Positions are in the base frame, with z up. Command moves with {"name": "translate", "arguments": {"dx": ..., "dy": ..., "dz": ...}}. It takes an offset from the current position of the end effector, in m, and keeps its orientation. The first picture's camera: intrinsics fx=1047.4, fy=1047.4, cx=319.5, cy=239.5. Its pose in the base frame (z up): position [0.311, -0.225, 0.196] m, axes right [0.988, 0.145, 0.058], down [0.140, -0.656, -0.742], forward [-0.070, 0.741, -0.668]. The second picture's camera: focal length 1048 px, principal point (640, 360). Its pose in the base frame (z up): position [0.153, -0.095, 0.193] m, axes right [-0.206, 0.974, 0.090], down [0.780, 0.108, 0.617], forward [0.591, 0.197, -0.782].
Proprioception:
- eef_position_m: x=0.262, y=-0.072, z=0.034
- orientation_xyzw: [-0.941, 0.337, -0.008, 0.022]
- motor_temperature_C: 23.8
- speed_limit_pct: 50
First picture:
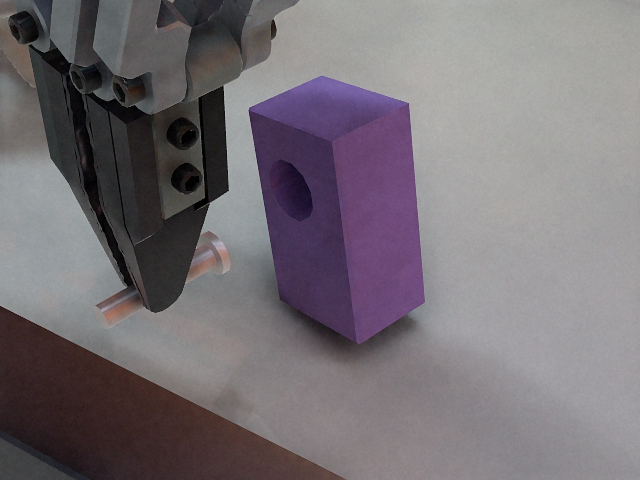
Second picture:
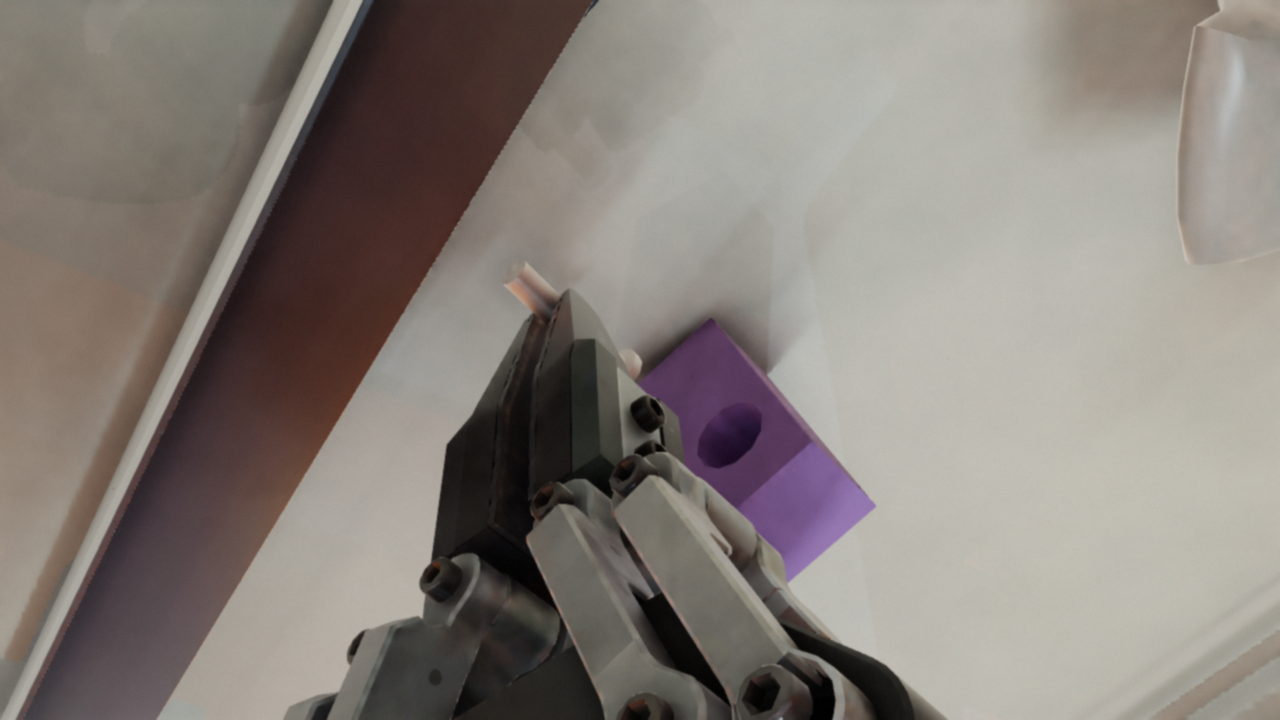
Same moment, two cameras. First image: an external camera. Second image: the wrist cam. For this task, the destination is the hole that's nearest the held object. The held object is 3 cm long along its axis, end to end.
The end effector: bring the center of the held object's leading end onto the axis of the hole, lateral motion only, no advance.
{"name": "translate", "arguments": {"dx": -0.005, "dy": 0.004, "dz": 0.000}}
